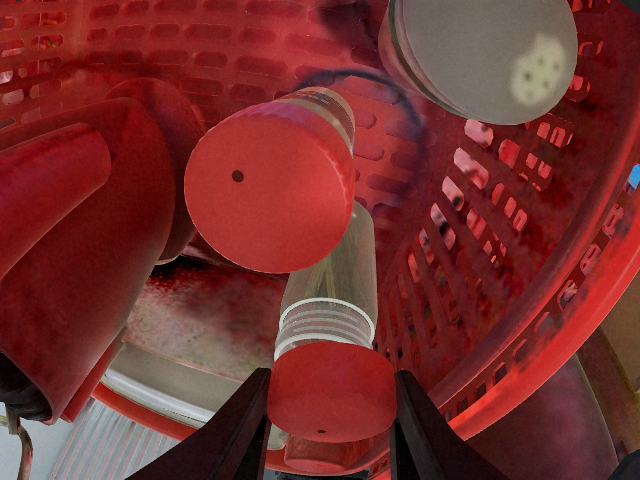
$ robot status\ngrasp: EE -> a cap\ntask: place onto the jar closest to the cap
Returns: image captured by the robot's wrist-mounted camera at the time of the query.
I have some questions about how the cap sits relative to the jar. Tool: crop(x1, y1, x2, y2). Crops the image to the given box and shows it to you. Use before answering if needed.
crop(280, 270, 460, 450)
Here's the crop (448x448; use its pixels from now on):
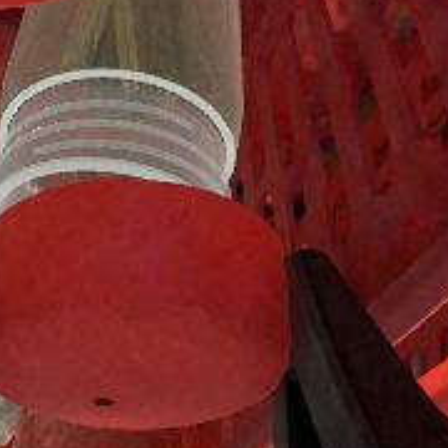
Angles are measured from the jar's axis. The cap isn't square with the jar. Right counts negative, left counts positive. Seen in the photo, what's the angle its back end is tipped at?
-3°
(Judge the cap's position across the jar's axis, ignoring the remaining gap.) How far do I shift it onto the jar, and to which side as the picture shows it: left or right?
4.5 mm to the left
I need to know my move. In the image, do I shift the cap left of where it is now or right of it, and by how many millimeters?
Left of it, 4.5 mm
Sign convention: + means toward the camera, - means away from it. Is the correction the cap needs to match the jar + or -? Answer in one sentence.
The correction is +.
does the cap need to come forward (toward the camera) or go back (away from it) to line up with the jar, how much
forward, 1.7 mm
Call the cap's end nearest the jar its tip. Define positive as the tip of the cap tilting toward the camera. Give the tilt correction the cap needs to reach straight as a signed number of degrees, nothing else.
2
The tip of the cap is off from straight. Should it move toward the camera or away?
toward
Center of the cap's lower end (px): (131,272)
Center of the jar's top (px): (103,239)
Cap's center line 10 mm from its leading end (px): (128,333)
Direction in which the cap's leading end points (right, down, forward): [0.06, -0.52, 0.85]
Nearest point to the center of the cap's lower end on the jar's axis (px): (100,262)
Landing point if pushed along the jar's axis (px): (134,249)
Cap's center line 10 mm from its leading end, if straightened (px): (124,334)
